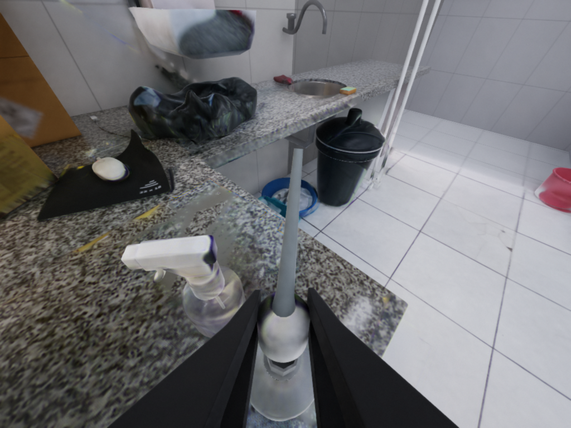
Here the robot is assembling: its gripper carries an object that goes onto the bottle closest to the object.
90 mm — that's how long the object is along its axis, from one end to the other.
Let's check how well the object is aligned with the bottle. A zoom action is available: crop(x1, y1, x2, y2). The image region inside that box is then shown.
crop(160, 210, 360, 410)
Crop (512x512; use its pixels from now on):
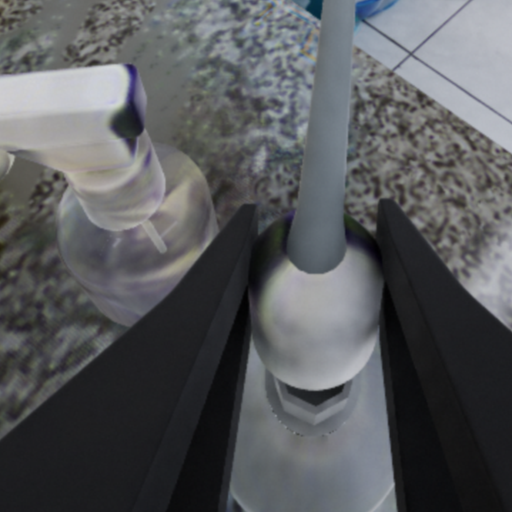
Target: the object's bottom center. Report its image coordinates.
(314, 320)
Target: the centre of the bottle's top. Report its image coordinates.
(314, 359)
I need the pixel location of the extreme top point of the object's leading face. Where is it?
(315, 262)
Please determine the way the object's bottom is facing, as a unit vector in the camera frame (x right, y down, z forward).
[-0.02, 0.86, 0.51]
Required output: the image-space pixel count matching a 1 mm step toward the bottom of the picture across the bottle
5.1
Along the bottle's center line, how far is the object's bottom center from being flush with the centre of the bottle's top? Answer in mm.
Unclear when looking along the axis: probably 12 to 28 mm. A look from the side would help.
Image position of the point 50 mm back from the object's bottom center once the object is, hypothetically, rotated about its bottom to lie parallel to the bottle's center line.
(324, 208)
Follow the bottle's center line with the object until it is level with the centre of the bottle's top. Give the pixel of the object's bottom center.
(311, 351)
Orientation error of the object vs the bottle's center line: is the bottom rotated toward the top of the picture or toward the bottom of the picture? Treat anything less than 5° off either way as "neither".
Down
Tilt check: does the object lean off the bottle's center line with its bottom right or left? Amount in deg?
Right, 1°
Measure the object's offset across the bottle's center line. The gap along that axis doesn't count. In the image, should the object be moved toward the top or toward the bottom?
Bottom
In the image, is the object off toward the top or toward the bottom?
Top
